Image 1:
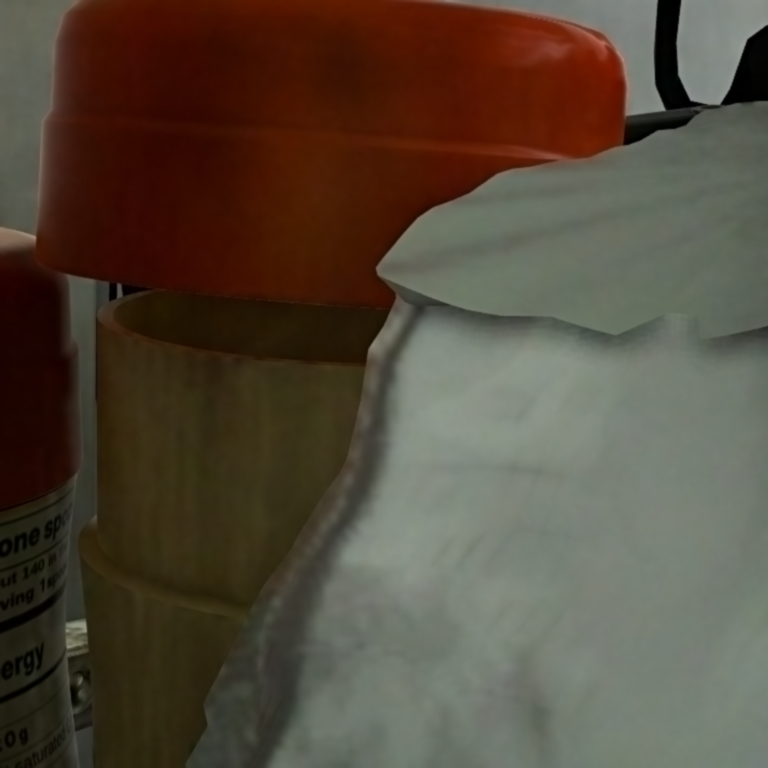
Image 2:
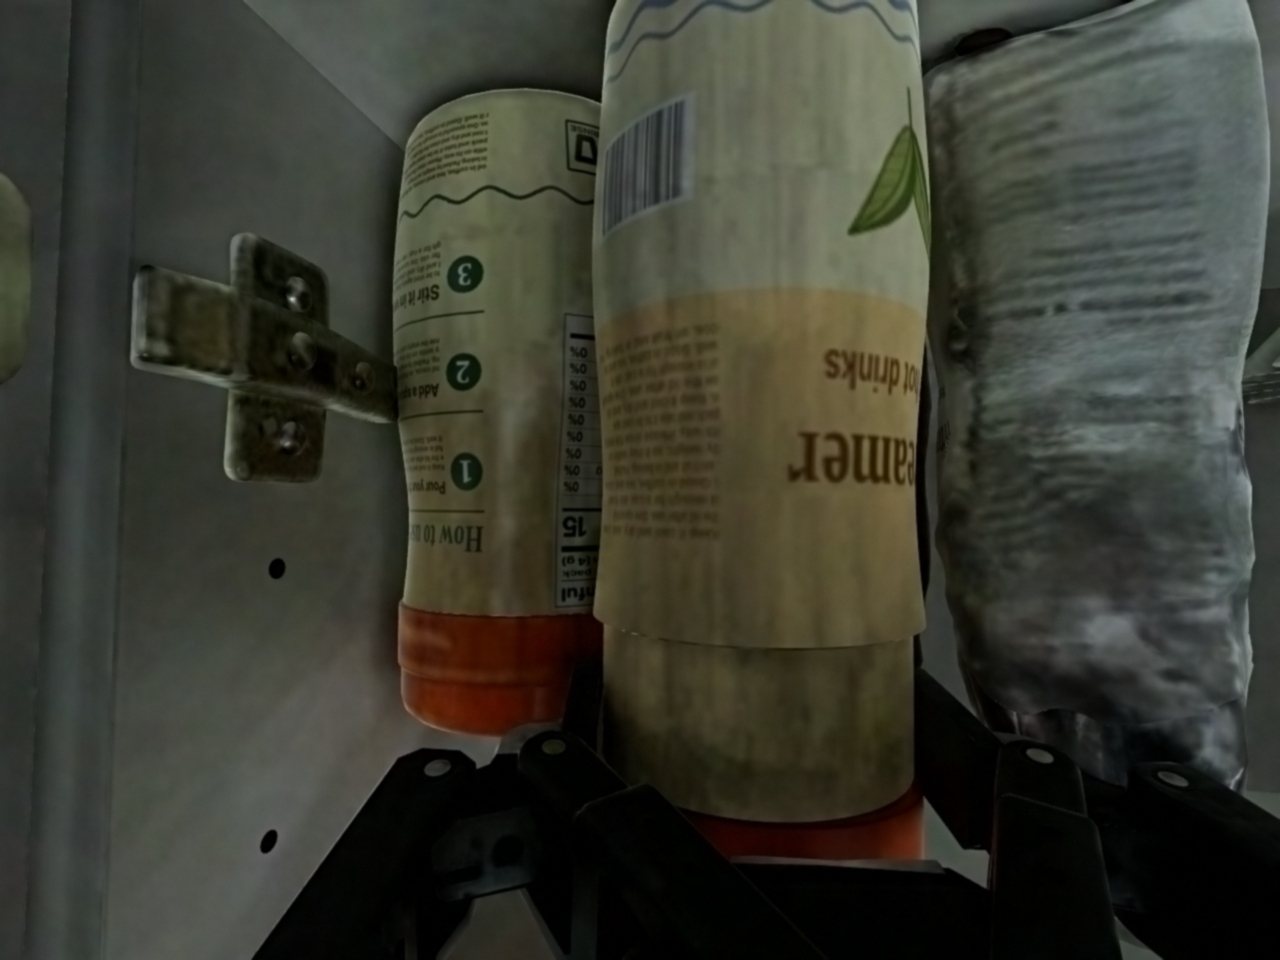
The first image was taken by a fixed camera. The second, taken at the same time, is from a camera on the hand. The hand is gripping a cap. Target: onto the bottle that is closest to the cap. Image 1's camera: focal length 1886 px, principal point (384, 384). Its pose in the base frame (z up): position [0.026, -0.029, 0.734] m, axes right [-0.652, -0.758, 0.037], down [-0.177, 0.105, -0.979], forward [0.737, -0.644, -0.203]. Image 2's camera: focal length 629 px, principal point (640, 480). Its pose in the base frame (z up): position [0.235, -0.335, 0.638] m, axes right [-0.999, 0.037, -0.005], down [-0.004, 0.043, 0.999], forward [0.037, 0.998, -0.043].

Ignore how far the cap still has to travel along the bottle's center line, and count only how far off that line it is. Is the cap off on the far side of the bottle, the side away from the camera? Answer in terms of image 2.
Yes
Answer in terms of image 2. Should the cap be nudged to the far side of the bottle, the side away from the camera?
No
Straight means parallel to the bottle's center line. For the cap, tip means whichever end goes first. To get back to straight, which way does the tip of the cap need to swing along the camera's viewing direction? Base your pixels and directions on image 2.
Toward the camera
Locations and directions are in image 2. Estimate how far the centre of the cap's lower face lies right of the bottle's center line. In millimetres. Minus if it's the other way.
0
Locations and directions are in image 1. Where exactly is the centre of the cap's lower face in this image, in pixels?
(328, 281)
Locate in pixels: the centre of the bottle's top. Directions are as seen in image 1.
(360, 316)
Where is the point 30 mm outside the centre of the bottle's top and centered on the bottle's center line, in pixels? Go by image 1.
(368, 86)
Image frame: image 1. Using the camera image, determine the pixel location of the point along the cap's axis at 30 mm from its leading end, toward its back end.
(344, 46)
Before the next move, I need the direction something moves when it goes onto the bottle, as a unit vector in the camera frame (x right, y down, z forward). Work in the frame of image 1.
[-0.04, 0.98, 0.20]
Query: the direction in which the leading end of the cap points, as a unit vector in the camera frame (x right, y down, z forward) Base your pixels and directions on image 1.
[-0.07, 0.99, 0.13]
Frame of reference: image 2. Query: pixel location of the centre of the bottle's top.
(753, 746)
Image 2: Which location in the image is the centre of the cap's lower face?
(753, 758)
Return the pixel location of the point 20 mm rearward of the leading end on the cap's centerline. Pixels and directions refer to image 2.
(751, 847)
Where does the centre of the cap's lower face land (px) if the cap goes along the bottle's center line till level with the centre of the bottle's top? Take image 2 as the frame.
(753, 736)
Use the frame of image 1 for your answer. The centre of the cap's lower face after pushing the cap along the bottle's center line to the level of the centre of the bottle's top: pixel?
(327, 321)
